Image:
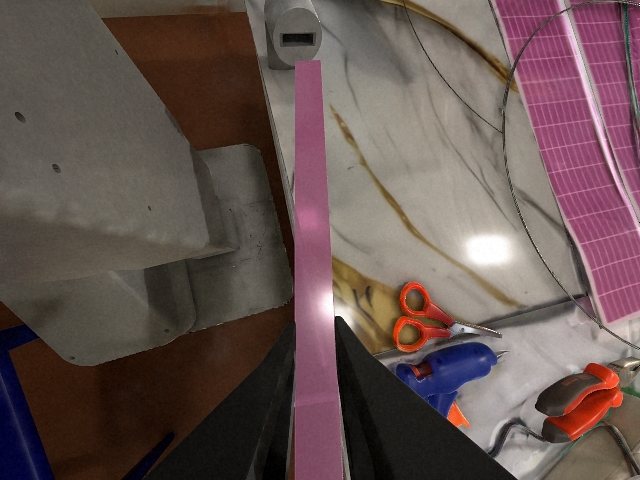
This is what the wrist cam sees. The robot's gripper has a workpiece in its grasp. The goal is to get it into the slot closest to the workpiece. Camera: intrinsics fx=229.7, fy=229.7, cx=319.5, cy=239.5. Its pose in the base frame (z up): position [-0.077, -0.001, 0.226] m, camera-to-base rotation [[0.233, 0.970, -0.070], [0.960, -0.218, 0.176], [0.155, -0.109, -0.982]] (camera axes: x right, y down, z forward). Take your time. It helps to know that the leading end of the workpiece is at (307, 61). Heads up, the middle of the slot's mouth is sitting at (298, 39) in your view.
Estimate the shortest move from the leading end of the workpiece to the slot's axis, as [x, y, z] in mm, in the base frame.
[1.0, 0.5, -4.0]
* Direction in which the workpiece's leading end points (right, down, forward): [-0.04, -0.94, 0.34]

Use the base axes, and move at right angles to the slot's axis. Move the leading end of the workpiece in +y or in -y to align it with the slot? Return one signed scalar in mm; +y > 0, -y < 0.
0.5
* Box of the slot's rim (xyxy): [282, 33, 313, 45]

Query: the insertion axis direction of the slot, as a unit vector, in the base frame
[-0.97, 0.00, -0.25]

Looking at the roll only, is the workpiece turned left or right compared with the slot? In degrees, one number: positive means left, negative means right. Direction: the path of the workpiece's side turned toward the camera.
8.3

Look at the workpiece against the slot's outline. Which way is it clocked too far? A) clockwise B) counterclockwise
B

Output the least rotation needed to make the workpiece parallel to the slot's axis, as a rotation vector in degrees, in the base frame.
[-3, 0, 13]

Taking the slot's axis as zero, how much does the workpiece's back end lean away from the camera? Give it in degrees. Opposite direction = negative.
-5.1

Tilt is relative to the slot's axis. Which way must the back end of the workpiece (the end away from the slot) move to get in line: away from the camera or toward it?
Away from the camera
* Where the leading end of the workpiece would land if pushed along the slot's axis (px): (297, 33)
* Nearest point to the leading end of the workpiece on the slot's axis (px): (308, 67)
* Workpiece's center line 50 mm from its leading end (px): (309, 112)

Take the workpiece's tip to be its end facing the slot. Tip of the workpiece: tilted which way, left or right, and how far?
12.3° to the right

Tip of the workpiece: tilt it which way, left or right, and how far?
12.3° to the left

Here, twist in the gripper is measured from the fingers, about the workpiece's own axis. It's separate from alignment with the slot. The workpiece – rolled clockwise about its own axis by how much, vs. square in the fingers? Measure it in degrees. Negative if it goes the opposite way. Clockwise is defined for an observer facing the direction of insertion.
-2.0

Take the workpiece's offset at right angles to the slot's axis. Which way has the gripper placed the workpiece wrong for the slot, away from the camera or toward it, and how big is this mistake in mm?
Toward the camera, 4.0 mm.

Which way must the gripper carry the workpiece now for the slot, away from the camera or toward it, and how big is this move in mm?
Away from the camera, 4.0 mm.
